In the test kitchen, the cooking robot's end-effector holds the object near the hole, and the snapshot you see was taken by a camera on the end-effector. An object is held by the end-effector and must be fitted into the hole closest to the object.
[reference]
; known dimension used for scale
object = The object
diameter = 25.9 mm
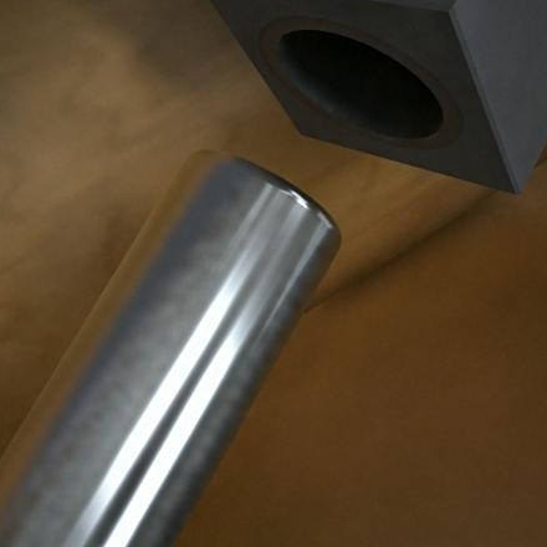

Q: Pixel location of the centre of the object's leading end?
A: (266, 193)
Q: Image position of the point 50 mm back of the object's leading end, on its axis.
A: (86, 501)
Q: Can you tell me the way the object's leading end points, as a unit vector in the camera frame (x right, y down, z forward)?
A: [0.52, -0.83, 0.20]
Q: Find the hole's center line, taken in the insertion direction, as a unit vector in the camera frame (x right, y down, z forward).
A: [0.51, -0.83, 0.21]
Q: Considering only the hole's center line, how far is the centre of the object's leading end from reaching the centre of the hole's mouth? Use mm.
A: 19.9 mm
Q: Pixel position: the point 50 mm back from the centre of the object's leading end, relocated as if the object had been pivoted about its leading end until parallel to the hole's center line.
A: (88, 503)
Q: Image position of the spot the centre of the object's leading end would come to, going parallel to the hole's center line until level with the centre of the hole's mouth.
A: (329, 84)
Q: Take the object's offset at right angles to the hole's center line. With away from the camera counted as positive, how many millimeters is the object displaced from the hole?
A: 3.6 mm
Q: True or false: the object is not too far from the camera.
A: False
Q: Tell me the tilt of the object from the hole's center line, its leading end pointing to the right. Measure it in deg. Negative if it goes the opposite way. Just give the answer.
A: 1
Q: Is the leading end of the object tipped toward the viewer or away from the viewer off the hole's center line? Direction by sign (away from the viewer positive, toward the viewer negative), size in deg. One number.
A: -1
